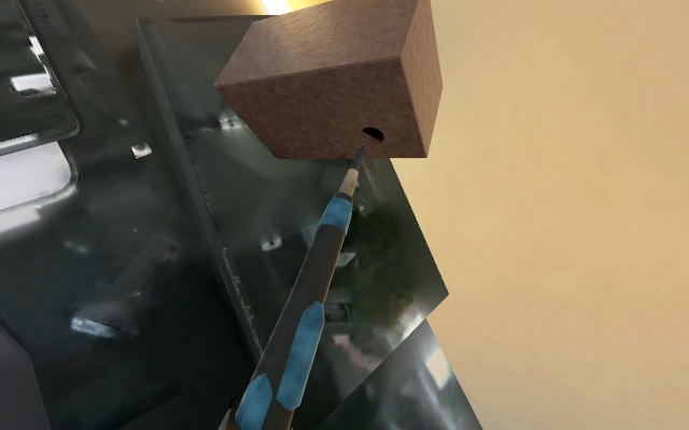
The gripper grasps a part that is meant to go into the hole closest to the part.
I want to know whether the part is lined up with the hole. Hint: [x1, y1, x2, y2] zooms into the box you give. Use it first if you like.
[300, 70, 450, 220]
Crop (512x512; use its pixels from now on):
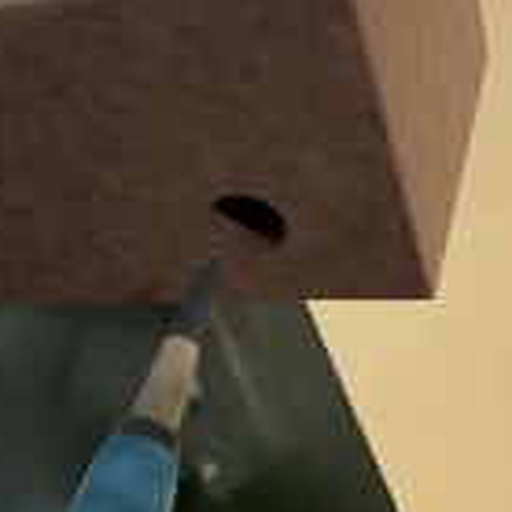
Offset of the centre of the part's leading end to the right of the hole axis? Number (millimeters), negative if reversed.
-2.7
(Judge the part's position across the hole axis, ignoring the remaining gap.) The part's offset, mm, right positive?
-2.7 mm
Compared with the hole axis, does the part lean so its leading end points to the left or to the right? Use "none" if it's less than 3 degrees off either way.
none
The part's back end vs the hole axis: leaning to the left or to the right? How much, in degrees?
1 degree left
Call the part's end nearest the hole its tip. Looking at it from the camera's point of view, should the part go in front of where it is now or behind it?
behind
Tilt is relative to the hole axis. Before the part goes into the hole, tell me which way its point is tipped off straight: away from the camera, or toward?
Away
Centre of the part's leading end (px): (214, 257)
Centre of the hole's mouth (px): (246, 223)
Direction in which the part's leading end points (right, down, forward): [0.29, -0.83, 0.48]
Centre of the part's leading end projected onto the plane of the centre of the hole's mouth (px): (231, 204)
